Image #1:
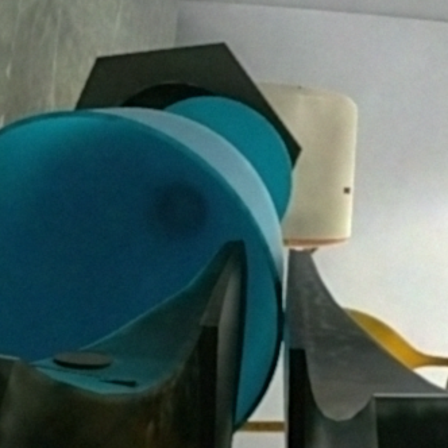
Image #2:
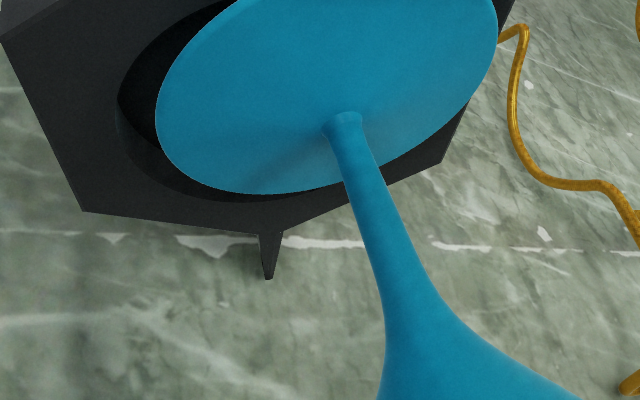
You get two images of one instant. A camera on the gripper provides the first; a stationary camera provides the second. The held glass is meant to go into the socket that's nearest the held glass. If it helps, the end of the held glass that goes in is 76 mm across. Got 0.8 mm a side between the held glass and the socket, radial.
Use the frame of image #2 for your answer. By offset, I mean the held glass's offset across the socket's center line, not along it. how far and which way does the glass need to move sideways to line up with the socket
14 mm left

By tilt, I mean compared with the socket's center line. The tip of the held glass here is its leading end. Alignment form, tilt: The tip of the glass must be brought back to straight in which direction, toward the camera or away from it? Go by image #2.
The tip must be brought back 6° away from the camera.

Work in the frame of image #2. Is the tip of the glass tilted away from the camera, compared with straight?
No

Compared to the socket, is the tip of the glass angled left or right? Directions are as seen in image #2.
Left.

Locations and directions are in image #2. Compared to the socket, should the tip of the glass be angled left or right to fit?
Right.

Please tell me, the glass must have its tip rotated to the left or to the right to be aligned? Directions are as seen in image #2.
To the right.

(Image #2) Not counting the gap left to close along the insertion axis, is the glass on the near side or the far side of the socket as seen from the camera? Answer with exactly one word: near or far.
near

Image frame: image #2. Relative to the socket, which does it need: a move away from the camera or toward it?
away

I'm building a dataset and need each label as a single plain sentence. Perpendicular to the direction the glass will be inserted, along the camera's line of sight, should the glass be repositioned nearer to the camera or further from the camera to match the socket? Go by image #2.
It should be repositioned further from the camera.
